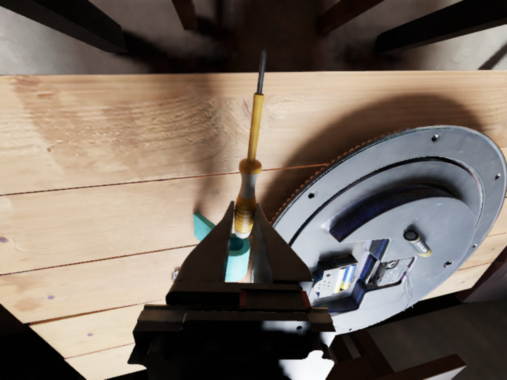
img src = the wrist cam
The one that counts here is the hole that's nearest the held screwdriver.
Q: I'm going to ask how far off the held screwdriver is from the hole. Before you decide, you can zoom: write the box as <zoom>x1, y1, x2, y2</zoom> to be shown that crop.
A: <zoom>190, 160, 290, 260</zoom>
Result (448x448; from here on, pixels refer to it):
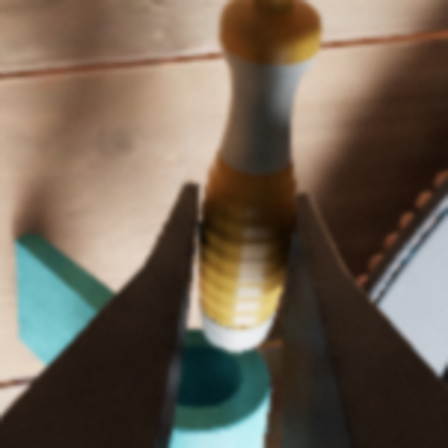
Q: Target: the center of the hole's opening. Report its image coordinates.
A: (198, 375)
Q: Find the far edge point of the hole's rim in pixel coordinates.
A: (201, 345)
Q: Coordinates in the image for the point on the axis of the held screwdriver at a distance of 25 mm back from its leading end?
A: (244, 245)
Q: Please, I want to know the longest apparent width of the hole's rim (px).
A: 89 px
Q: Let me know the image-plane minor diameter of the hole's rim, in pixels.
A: 62 px
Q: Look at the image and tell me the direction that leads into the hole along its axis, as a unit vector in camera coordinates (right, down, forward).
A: [-0.11, 0.90, 0.43]
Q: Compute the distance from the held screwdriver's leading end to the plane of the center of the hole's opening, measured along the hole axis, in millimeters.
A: 9.0 mm
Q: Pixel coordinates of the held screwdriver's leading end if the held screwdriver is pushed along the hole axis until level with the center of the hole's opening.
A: (230, 364)
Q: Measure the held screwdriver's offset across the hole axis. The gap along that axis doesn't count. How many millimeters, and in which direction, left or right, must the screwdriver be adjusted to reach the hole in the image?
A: 6.7 mm, left
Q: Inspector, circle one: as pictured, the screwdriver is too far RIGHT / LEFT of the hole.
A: Right
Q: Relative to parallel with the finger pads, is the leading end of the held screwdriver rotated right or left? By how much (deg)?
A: right, 1°
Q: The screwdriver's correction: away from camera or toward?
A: Toward the camera.
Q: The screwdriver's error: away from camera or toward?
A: Away from the camera.
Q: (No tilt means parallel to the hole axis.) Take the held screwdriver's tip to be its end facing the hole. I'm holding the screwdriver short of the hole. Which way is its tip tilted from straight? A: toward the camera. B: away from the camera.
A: B
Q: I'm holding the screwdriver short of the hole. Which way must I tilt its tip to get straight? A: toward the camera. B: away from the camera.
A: A
